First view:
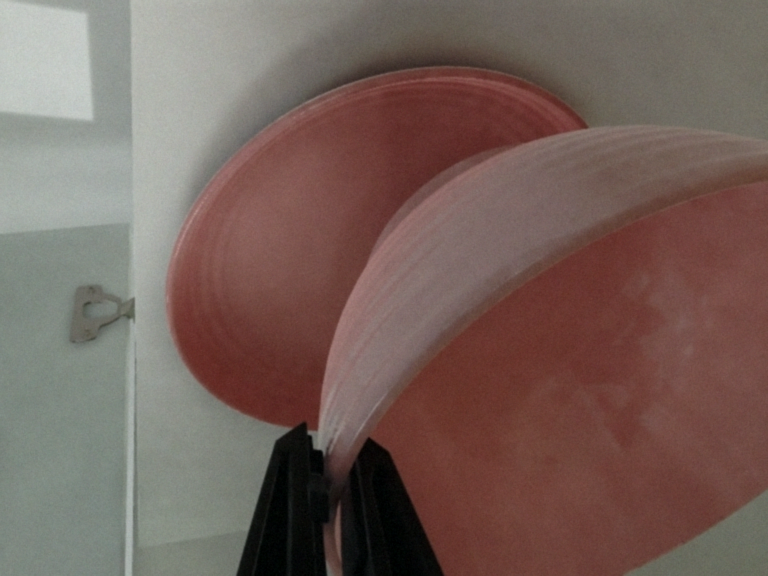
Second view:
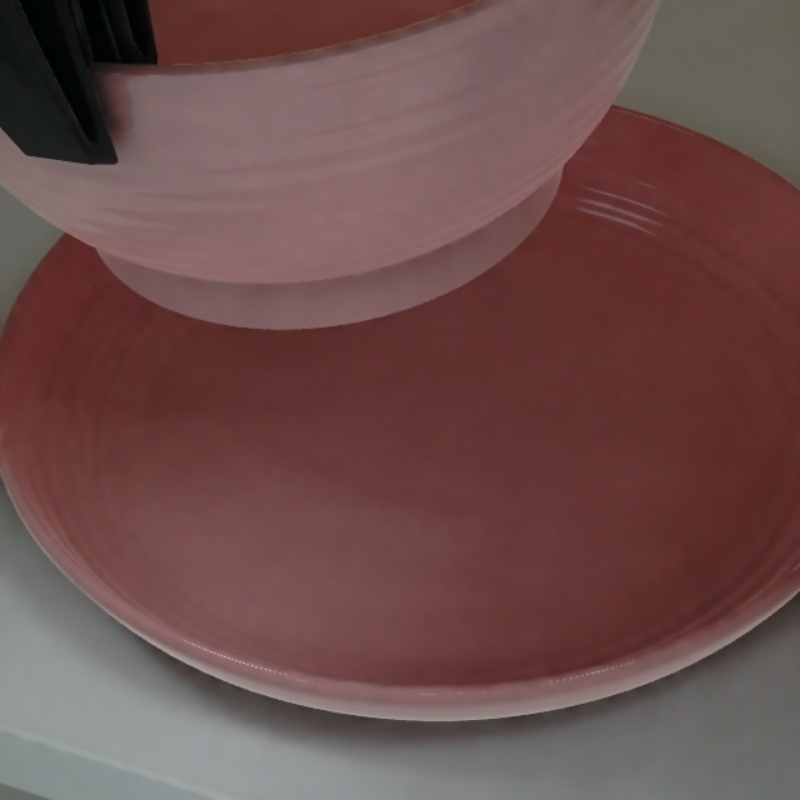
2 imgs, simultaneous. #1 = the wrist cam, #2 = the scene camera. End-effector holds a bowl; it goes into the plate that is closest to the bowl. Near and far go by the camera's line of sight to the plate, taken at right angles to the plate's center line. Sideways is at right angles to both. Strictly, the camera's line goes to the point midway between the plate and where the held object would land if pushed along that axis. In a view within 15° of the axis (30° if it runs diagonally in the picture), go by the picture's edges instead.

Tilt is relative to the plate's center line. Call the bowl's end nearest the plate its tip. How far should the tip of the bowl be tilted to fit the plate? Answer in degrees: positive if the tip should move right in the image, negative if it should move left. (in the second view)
-5°
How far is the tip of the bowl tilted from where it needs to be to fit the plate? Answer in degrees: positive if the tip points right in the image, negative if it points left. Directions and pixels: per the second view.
+5°
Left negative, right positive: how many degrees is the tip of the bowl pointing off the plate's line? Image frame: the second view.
5°
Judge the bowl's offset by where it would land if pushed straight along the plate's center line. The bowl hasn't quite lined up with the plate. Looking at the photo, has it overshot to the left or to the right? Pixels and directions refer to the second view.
It has overshot to the left.
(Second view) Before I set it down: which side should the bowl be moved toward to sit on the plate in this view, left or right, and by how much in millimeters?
Right, 21 millimeters
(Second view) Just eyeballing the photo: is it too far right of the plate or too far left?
It's too far left.
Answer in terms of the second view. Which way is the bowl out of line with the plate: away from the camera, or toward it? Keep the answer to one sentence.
It is out of line away from the camera.
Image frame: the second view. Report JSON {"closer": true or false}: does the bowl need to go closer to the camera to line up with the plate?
{"closer": true}
